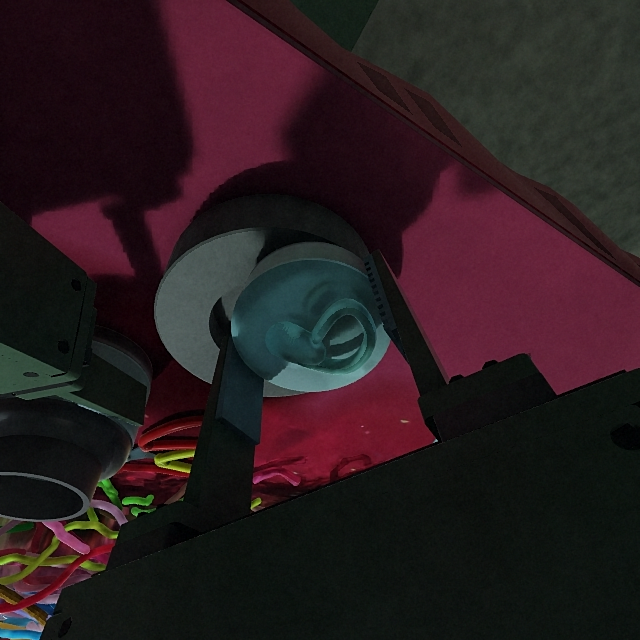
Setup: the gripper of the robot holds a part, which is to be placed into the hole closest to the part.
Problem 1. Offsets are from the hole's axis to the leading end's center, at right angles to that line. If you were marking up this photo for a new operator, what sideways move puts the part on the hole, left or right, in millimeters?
Left, 19.5 mm
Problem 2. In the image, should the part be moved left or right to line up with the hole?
Left
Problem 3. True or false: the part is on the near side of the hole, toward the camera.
True
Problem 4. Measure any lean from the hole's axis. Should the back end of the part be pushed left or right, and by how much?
Right, 3°
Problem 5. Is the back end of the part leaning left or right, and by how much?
Left, 3°
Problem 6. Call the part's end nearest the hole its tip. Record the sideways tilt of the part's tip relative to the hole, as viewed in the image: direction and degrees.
Right, 3°
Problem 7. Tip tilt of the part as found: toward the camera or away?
As found, the tip is tilted 8° away from the camera.
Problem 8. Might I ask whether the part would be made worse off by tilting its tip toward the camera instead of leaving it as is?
No
